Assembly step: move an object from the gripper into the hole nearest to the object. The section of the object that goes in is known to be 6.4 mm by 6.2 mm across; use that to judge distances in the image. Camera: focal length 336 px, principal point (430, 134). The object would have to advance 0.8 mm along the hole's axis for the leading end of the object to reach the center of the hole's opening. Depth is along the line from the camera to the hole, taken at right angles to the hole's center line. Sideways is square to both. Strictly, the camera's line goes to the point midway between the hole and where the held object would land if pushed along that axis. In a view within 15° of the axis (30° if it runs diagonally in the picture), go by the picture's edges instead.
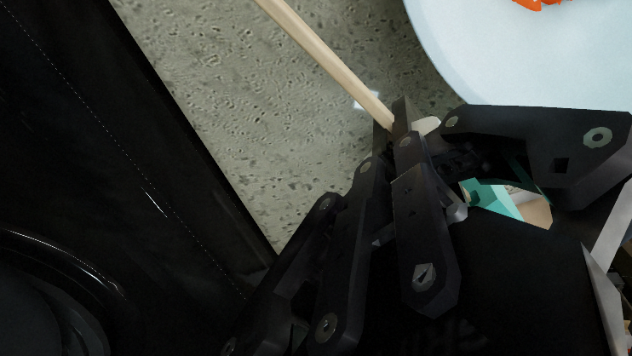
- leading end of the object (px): (465, 199)
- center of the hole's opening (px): (470, 200)
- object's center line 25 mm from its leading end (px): (439, 172)
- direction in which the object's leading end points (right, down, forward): [0.57, 0.63, 0.53]
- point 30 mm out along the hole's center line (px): (435, 164)
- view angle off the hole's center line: 51.8°
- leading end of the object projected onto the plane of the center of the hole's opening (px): (466, 200)
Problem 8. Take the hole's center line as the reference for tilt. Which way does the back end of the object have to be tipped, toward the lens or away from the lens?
Away from the lens
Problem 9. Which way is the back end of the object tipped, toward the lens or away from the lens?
Toward the lens
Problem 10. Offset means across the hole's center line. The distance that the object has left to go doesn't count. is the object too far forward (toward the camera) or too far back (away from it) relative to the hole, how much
too far back, 2 mm
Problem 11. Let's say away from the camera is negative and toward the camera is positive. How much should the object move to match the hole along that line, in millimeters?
+2 mm
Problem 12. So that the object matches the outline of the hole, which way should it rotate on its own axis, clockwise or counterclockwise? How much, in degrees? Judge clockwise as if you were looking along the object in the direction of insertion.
Unclear from this view: probably between 3.0° clockwise and 28.0° counterclockwise. I'd look again from closer, or from another side.
